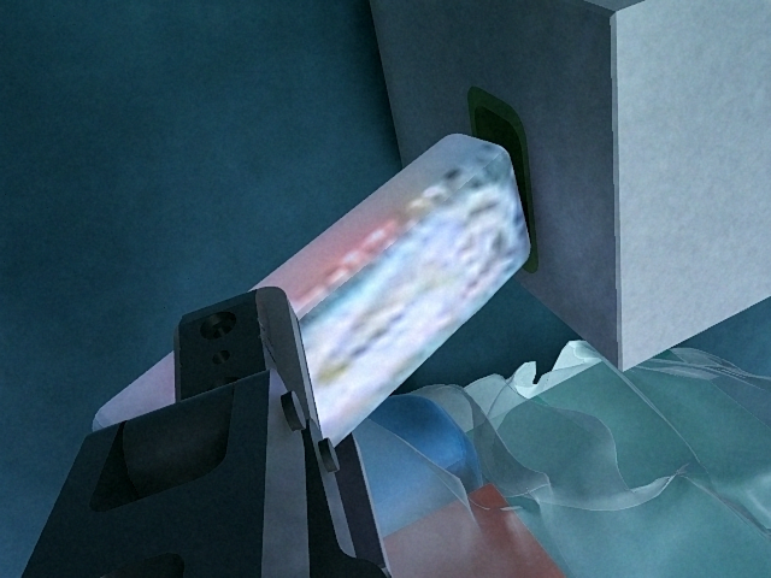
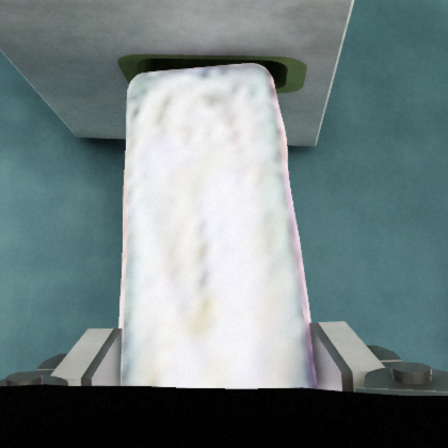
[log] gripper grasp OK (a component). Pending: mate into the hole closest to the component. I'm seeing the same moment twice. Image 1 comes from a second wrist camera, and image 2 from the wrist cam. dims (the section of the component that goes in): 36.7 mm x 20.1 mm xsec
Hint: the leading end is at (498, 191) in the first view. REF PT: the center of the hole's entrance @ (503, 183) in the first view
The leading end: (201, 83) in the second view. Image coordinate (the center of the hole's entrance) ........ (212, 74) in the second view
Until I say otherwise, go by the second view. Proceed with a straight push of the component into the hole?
Not yet. Swing the component's back end 6 deg to the left and 17 deg further from the camera, pivoting on its leading end. Move the component 2.7 mm to the right and 5.4 mm further from the camera. Then push it straight in.
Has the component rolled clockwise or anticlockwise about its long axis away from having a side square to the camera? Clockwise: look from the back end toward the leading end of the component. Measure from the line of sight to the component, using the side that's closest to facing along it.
Anticlockwise
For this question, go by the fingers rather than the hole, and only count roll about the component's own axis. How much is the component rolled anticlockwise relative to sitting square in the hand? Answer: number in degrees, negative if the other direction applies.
1
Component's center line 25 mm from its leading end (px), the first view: (427, 253)
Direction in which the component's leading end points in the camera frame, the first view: [0.70, -0.61, 0.37]
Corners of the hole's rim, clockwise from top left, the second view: (132, 57), (288, 60), (285, 90), (145, 86)
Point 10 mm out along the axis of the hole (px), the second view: (210, 111)
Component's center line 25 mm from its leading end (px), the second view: (206, 170)
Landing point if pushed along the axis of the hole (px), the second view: (202, 66)
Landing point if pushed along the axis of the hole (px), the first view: (514, 184)
